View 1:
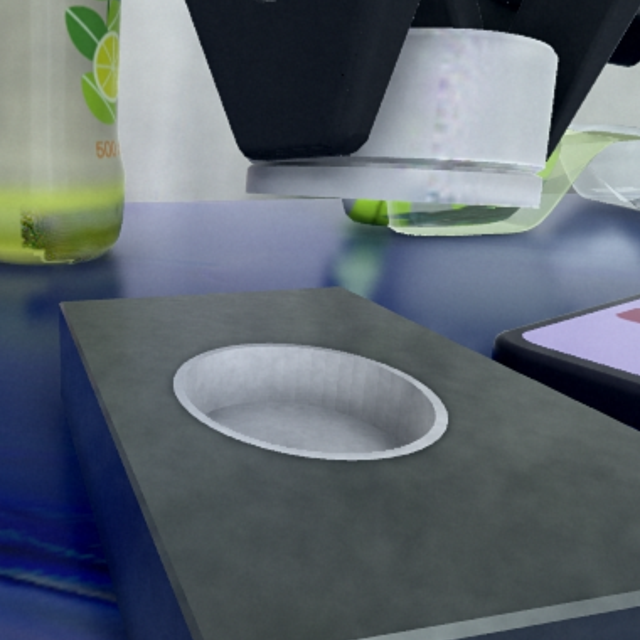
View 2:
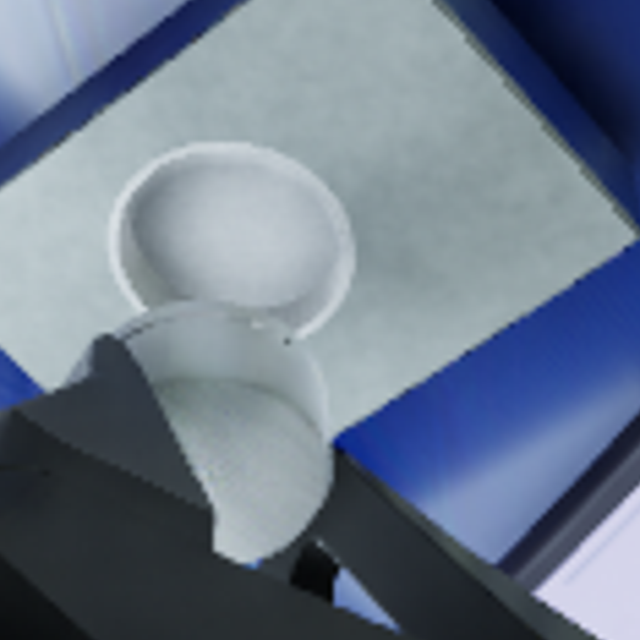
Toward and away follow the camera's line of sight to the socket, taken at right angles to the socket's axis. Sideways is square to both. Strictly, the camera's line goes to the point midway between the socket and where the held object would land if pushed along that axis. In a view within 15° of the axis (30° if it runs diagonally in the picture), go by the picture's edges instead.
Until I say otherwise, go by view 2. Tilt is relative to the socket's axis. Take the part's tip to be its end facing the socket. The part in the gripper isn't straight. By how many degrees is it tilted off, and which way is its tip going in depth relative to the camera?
2°, tip away from the camera
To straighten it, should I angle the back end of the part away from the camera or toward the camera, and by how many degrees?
Away from the camera, 2 degrees
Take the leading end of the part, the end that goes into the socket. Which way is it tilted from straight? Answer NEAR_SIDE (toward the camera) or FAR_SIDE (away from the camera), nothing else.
FAR_SIDE
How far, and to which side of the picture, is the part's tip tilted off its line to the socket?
7° to the left
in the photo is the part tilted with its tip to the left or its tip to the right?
left
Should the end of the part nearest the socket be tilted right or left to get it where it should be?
right
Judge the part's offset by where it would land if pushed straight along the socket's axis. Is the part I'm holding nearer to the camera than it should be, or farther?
It's farther than it should be.
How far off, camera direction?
6.9 mm too far from the camera.
